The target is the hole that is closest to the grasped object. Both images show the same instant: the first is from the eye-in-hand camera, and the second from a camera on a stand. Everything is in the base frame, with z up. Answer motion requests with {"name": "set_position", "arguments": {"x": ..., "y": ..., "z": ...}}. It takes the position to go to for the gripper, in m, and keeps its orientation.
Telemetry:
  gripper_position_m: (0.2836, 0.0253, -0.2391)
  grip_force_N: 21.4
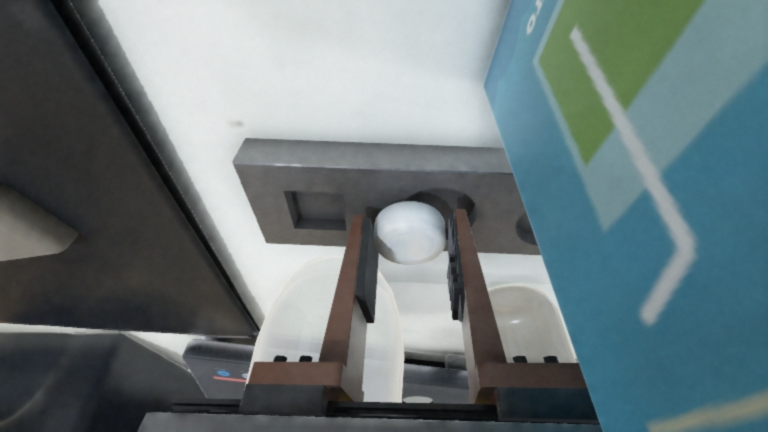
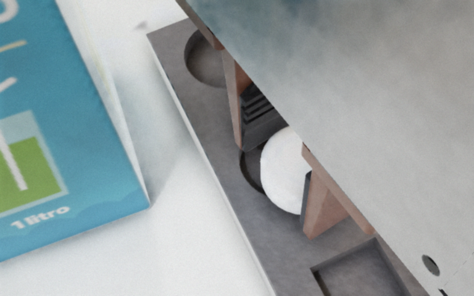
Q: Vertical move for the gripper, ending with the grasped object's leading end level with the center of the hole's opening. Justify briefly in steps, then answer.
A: Now at (0.2836, 0.0253, -0.2391)
Move by (0.0000, 0.0000, -0.0050)
x: 0.2836 + 0.0000 = 0.2836
y: 0.0253 + 0.0000 = 0.0253
z: -0.2391 - 0.0050 = -0.2441
Final answer: {"name": "set_position", "arguments": {"x": 0.2836, "y": 0.0253, "z": -0.2441}}
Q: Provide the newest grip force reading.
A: 21.4 N
